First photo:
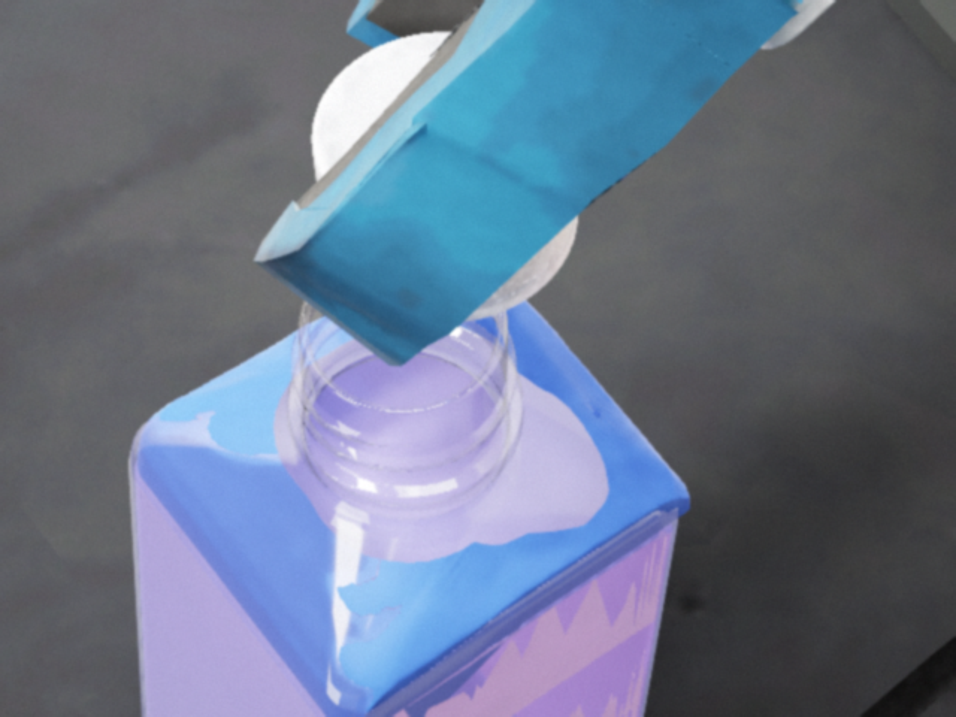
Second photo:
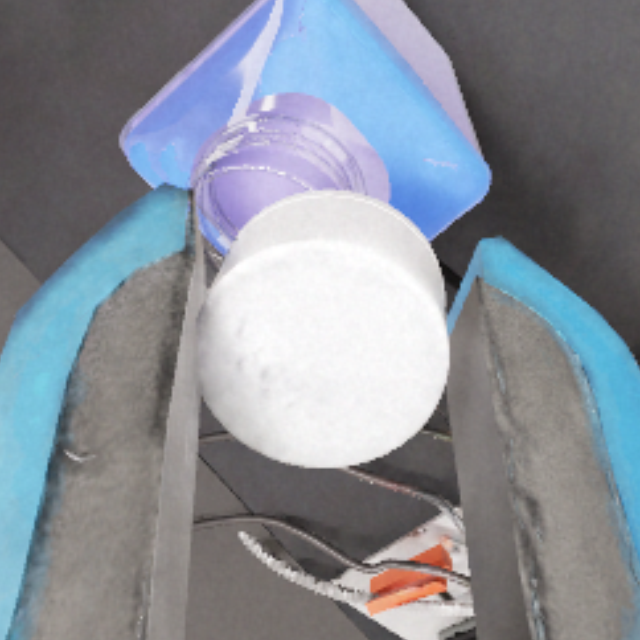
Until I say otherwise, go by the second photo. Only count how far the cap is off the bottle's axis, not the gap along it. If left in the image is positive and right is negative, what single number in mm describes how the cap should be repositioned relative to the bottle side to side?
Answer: +15.5 mm
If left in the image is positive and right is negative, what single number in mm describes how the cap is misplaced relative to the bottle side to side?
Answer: -15.5 mm
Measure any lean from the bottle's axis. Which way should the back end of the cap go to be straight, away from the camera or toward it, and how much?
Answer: Away from the camera, 7 degrees.
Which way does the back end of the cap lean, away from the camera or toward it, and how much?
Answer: Toward the camera, 7 degrees.
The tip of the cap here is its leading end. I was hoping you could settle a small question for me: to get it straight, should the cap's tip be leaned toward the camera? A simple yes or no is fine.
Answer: Yes
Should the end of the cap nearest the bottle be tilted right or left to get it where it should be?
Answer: left
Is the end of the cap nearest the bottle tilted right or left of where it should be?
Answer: right
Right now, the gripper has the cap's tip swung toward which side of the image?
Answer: Right
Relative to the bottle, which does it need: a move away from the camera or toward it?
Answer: toward
